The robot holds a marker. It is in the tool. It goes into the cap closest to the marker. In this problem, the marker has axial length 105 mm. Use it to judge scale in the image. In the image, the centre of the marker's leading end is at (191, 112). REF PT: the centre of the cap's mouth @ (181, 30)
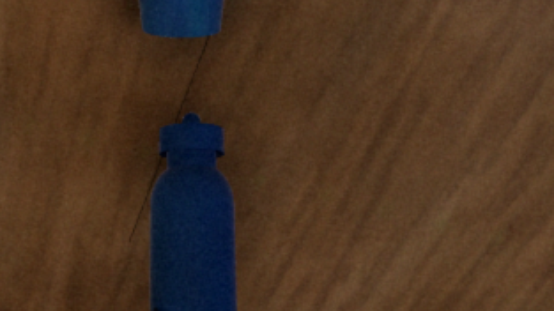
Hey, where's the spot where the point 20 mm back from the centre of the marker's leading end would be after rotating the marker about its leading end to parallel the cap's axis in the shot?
(190, 203)
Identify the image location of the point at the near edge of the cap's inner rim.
(181, 37)
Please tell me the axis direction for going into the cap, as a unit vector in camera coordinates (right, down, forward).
[0.01, -0.84, -0.54]
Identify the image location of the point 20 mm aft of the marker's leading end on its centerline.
(192, 213)
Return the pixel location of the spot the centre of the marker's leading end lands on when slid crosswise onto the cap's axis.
(182, 102)
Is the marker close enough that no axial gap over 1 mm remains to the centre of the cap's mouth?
No
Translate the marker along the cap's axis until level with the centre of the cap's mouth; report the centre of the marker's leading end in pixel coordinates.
(191, 37)
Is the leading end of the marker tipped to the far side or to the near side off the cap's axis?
Far side
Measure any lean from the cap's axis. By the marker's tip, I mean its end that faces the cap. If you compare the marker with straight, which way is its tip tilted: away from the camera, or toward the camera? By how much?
Away from the camera, 32 degrees
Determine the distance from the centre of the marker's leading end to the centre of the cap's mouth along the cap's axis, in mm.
14.1 mm
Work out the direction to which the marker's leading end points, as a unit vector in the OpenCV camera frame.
[-0.01, -1.00, -0.01]
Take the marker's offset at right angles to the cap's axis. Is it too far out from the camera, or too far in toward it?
Too far in toward the camera, 6.7 mm.
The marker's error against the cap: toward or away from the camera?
Toward
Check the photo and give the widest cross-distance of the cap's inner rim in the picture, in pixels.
72 px
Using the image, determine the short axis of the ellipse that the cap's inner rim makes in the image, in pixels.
14 px
